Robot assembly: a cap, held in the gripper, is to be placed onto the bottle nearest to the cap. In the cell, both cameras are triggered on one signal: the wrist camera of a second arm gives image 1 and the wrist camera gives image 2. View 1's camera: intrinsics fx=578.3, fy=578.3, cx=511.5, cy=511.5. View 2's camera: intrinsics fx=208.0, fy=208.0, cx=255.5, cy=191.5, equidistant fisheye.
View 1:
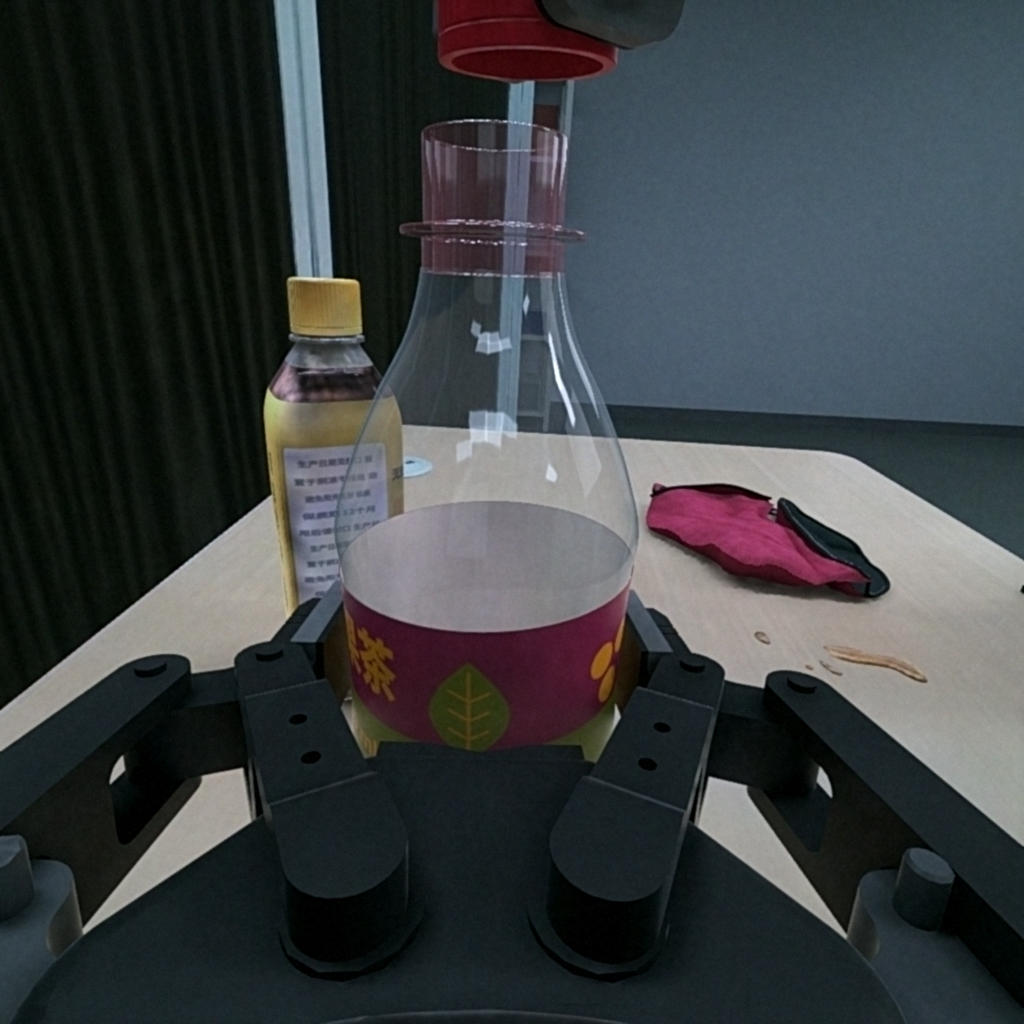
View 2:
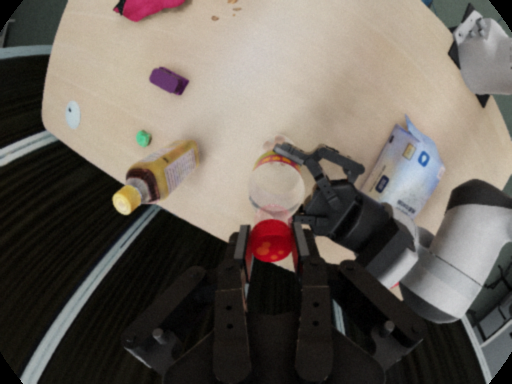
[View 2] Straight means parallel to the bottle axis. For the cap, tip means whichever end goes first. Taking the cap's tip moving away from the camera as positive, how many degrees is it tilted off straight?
-3.7°
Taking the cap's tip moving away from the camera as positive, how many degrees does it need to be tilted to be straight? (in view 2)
3.7°
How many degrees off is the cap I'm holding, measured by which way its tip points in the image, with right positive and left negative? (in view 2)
-5.0°
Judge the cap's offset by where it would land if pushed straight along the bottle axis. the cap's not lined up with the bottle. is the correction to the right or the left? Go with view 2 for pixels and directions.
to the right
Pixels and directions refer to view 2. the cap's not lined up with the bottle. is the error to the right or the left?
to the left
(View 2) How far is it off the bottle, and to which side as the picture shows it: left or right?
0.7 mm to the left
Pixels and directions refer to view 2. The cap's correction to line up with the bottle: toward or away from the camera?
Away
